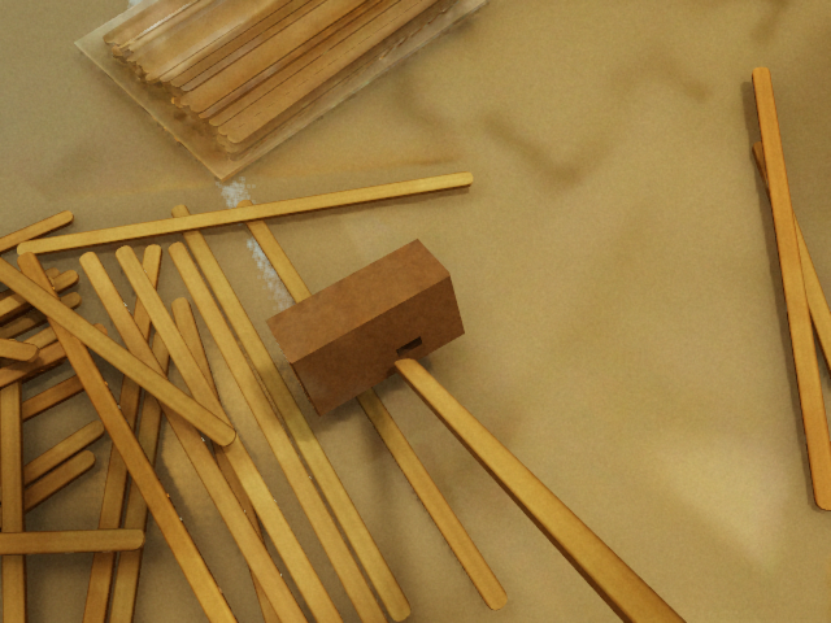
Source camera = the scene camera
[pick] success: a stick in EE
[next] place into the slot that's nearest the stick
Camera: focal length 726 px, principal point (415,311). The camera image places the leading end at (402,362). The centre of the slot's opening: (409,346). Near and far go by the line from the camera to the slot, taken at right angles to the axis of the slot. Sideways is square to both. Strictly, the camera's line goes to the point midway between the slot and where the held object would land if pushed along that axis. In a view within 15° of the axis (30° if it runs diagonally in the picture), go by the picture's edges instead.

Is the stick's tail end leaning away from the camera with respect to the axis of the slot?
No
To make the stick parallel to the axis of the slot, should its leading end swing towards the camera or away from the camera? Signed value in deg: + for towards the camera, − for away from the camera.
+25
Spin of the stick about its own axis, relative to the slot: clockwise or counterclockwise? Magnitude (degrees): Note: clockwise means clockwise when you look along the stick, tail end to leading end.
20° clockwise
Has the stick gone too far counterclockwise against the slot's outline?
No
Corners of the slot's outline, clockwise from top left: (396,350), (420,336), (422,343), (398,357)
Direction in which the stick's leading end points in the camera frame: [-0.32, -0.25, 0.92]
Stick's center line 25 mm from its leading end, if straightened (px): (461,441)
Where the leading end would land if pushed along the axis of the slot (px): (396,354)
